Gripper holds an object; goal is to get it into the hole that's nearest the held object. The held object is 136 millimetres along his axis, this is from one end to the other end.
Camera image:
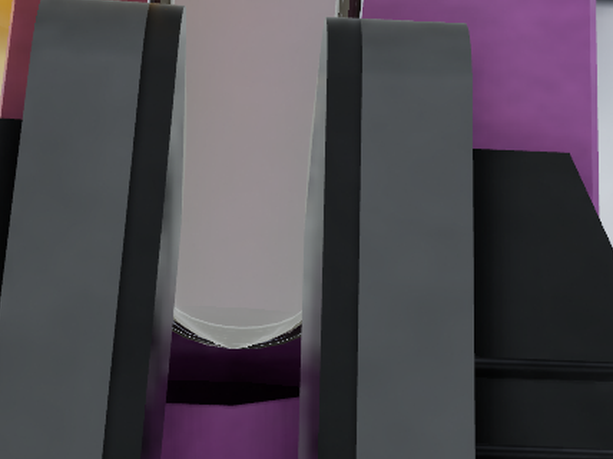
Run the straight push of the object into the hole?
No. Tilt the object's back end 6 degrees to the left and 11 degrees toward the viewer, pivoting on its leading end. Shift the object 2 mm to the left. Then guide it straight in.
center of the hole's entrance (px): (201, 354)
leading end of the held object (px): (233, 345)
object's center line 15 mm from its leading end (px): (243, 188)
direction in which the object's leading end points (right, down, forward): [-0.06, 0.62, 0.79]
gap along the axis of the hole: 2 mm
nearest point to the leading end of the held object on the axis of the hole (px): (199, 339)
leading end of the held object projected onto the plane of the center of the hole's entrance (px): (234, 361)
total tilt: 13 degrees
